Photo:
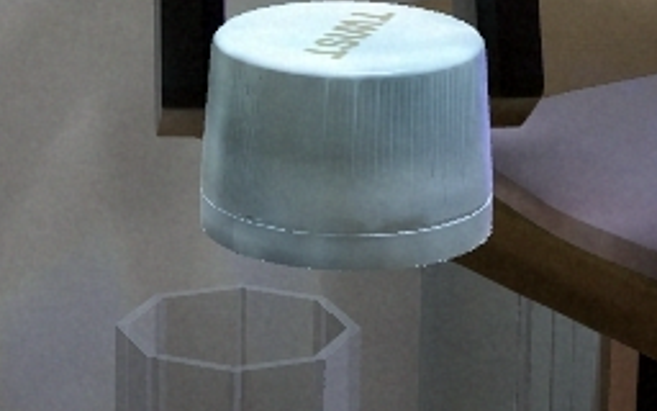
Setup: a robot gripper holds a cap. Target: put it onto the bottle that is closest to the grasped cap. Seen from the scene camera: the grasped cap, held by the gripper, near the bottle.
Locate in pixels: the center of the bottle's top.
[239, 326]
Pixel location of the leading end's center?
[345, 222]
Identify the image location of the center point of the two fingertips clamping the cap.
[344, 121]
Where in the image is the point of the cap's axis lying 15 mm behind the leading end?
[349, 92]
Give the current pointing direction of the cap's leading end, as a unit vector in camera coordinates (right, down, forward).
[-0.02, 0.97, 0.26]
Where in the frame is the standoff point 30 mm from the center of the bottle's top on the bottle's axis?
[241, 63]
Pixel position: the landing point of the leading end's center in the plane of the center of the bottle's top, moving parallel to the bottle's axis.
[344, 306]
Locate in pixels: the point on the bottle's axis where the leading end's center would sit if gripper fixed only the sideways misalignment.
[240, 240]
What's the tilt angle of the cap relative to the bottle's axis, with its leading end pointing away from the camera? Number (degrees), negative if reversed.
0
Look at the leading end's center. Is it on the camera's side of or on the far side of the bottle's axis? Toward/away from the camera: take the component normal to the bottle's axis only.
Far side
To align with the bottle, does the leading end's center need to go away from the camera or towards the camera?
Towards
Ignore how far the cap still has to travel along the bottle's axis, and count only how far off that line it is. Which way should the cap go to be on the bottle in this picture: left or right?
left
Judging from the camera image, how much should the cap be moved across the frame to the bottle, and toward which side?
11.6 mm toward the left
